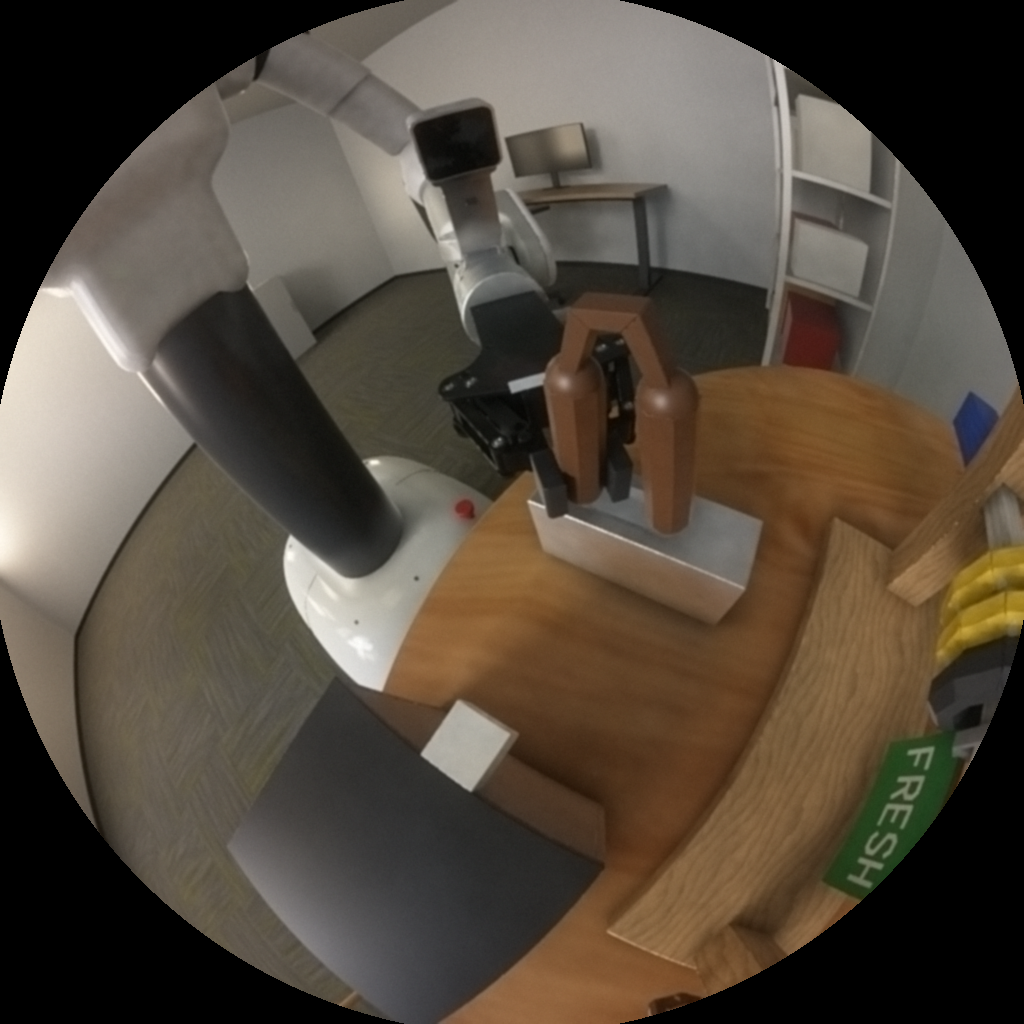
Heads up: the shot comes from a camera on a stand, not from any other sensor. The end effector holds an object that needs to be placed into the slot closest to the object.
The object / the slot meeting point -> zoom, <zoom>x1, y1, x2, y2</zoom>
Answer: <zoom>390, 300, 810, 720</zoom>
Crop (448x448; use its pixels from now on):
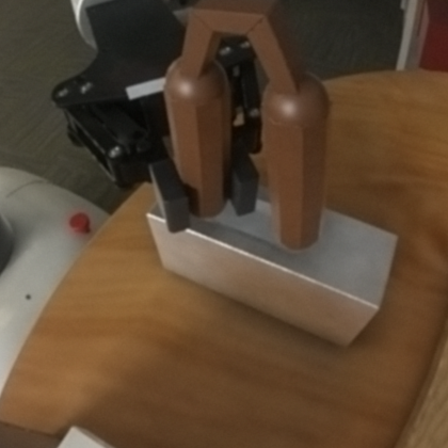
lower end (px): (250, 224)
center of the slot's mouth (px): (250, 216)
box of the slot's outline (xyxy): [189, 184, 314, 252]
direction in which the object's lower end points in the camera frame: [0.26, 0.55, 0.79]
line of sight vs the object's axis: 33.6 degrees
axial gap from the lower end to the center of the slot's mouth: 0.0068 m
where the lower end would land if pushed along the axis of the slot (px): (249, 234)
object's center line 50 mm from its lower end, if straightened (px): (252, 111)
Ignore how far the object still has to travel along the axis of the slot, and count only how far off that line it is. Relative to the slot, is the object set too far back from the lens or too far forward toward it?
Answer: Too far forward toward the lens, 8.4 mm.
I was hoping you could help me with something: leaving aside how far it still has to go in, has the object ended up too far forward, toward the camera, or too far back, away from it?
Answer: forward
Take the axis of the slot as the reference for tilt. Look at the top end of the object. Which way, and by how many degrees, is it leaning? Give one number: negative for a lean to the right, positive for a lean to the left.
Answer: +1.6°
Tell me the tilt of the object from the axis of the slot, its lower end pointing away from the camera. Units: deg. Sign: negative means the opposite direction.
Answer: 1.3
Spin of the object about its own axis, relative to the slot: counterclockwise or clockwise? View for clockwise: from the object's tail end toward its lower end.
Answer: counterclockwise
